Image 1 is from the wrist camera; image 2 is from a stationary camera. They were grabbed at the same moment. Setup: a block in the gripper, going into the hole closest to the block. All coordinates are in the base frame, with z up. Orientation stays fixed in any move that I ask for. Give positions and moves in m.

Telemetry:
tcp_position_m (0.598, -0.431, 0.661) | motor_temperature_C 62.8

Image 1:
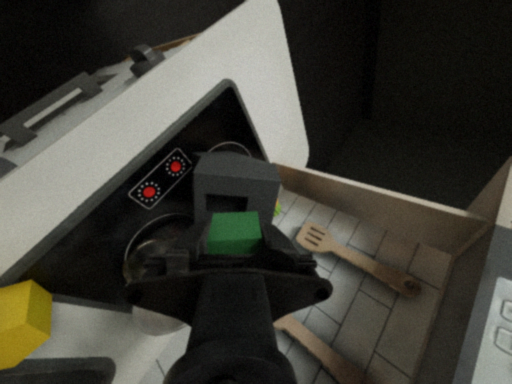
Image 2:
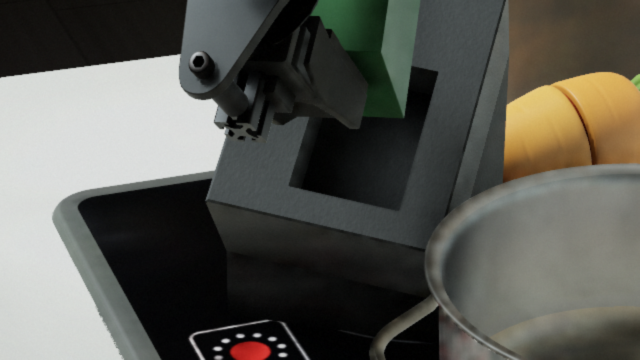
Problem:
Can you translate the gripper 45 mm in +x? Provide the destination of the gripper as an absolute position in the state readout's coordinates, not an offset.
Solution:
(0.643, -0.431, 0.661)
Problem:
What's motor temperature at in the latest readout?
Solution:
62.8 C
